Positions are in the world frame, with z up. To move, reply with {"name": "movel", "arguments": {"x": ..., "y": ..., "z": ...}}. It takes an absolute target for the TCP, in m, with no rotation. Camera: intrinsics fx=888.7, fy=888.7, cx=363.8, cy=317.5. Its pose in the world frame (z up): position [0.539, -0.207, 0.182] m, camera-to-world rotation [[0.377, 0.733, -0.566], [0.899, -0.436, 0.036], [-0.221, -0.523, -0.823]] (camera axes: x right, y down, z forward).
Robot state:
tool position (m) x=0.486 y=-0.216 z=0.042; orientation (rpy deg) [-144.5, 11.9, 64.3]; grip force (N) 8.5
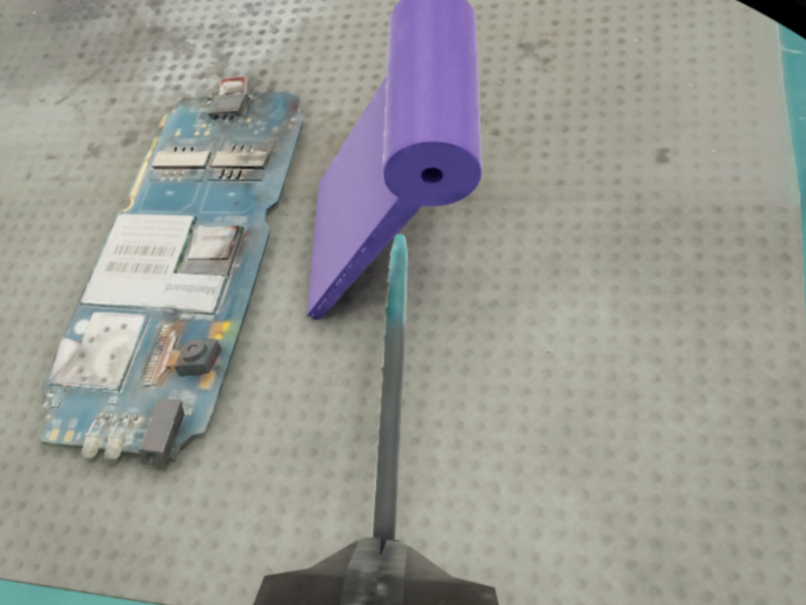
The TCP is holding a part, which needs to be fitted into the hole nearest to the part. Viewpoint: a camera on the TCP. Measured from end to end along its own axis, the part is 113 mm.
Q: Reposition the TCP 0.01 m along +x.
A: {"name": "movel", "arguments": {"x": 0.496, "y": -0.216, "z": 0.042}}
